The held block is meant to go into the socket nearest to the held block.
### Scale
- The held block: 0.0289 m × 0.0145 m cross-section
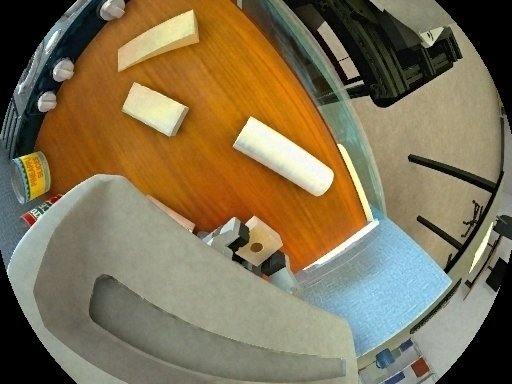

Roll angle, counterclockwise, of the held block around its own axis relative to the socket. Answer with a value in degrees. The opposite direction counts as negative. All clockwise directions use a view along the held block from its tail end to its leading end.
1

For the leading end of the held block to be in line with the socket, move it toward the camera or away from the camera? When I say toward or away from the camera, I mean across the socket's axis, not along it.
Away

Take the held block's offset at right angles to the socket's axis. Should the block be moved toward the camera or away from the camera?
away from the camera

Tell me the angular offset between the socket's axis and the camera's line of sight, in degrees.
43°

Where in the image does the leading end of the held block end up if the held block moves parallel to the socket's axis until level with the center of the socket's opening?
(238, 255)

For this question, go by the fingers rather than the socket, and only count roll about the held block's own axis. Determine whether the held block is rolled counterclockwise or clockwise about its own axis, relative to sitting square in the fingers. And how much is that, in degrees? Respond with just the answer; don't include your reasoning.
Counterclockwise, 1°

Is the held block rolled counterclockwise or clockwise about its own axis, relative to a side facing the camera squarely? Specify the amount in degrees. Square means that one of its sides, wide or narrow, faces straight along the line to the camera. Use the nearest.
Counterclockwise, 30°

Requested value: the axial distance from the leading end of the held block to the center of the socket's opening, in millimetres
6.9 mm

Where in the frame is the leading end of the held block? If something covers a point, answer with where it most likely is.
(243, 253)

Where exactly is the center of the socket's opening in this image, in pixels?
(240, 255)

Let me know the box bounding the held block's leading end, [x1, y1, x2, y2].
[229, 238, 257, 267]

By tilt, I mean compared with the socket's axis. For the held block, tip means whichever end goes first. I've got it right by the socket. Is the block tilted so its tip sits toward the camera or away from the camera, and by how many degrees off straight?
Tip toward the camera, 17°

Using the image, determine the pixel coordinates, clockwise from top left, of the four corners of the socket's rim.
(228, 239), (254, 256), (251, 270), (223, 253)

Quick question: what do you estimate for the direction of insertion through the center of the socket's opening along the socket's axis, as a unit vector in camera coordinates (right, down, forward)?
[-0.67, 0.53, 0.53]
